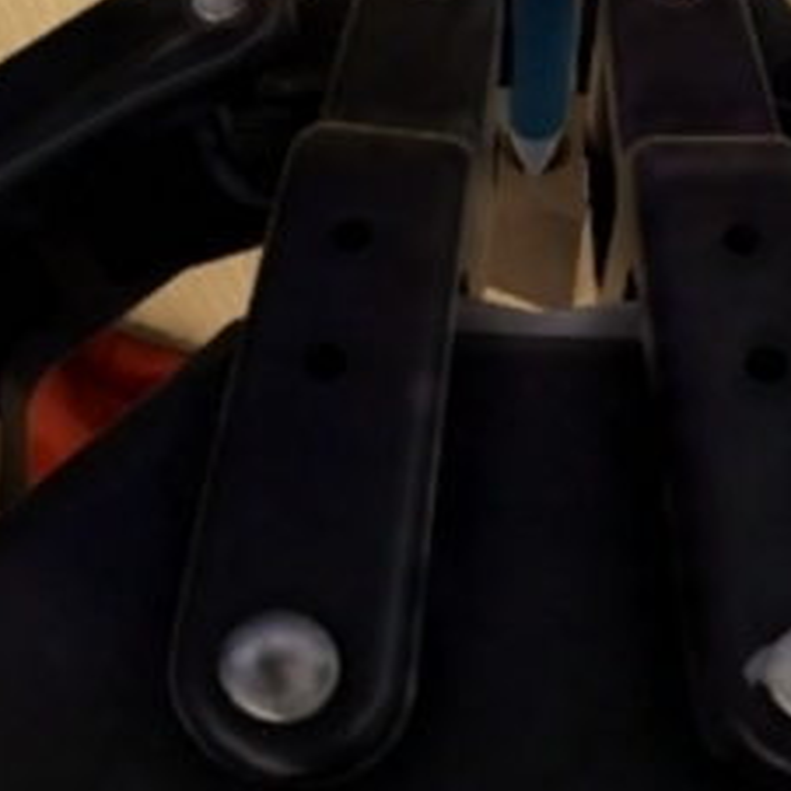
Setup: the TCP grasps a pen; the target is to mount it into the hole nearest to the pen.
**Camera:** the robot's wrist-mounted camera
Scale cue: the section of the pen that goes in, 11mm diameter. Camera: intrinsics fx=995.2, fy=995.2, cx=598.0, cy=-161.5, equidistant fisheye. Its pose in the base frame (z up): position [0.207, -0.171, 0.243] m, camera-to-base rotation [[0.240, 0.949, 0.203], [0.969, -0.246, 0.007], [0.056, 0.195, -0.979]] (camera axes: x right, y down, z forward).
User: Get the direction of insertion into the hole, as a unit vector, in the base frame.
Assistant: [0.88, -0.28, -0.38]
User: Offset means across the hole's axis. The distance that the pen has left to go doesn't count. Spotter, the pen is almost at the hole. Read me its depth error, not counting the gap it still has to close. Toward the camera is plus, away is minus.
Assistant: +7 mm
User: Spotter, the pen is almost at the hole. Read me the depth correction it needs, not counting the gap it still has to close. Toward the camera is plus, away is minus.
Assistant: -7 mm
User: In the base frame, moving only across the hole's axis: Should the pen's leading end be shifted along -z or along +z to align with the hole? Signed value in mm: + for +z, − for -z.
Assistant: -6
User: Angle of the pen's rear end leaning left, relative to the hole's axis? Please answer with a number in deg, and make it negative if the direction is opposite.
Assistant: 0
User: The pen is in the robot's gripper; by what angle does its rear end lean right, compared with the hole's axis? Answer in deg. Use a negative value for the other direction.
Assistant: 0
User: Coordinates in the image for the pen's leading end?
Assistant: (533, 172)
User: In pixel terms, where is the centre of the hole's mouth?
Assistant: (536, 146)
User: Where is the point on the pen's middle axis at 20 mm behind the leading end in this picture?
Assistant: (537, 97)
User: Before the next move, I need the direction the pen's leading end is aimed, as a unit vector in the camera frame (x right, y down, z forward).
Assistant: [-0.08, 0.83, 0.55]
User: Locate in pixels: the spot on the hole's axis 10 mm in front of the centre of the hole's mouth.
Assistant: (538, 110)
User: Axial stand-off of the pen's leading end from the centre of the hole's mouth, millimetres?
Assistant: 1 mm
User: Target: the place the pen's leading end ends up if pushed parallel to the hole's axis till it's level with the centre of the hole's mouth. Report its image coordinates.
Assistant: (533, 175)
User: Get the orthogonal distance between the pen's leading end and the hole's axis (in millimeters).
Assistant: 7
